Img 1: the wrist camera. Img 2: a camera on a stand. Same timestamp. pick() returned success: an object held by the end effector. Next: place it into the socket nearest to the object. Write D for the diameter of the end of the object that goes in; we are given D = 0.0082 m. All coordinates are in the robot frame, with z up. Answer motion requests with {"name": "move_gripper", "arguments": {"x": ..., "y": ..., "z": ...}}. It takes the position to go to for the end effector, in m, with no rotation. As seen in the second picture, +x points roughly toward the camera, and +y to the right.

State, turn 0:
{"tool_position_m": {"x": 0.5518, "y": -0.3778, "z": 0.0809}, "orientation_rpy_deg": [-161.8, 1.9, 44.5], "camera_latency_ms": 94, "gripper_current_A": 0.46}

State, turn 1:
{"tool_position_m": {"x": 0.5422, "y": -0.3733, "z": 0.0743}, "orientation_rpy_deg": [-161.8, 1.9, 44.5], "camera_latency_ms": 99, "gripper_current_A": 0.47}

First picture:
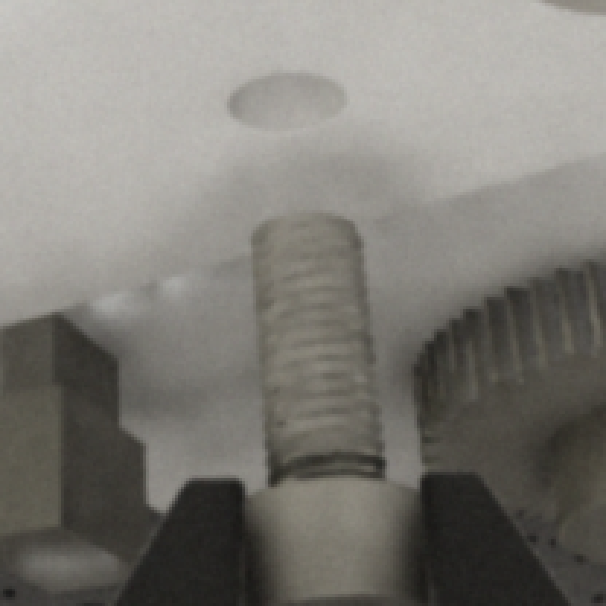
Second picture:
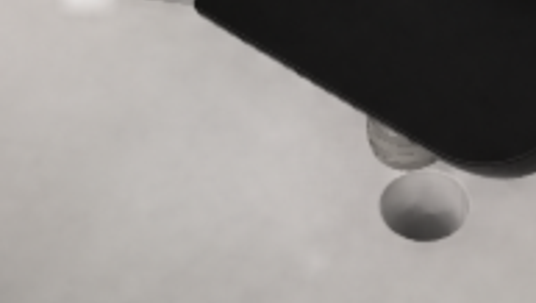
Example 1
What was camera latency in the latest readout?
99 ms
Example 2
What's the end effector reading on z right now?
0.0743 m
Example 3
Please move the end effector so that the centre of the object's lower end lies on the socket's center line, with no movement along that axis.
{"name": "move_gripper", "arguments": {"x": 0.5413, "y": -0.3715, "z": 0.0743}}
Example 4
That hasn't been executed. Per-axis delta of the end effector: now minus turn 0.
{"x": -0.0096, "y": 0.0045, "z": -0.0066}
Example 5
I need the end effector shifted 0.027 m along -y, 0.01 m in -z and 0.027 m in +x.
{"name": "move_gripper", "arguments": {"x": 0.5692, "y": -0.4003, "z": 0.0643}}
